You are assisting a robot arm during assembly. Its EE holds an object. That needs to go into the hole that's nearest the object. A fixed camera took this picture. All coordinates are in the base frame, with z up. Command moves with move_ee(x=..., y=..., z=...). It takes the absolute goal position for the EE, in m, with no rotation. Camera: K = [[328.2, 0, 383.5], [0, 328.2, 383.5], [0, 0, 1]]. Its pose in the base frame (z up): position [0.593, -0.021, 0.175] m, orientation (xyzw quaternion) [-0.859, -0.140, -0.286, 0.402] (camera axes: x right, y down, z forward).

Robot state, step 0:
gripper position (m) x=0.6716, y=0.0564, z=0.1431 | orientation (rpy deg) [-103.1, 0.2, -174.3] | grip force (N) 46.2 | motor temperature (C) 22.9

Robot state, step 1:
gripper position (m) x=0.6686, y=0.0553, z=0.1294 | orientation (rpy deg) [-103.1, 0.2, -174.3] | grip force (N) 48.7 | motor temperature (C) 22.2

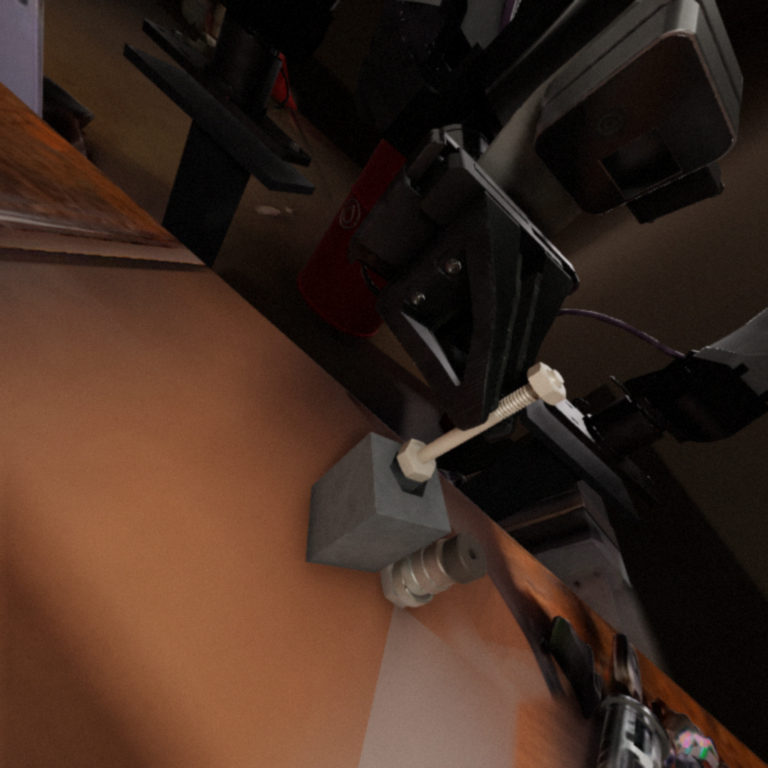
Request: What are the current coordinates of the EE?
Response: x=0.6686, y=0.0553, z=0.1294
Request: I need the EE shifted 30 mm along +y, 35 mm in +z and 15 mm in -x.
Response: move_ee(x=0.6536, y=0.0853, z=0.1644)
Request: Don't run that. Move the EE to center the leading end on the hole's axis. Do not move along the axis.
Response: move_ee(x=0.6703, y=0.0530, z=0.1294)
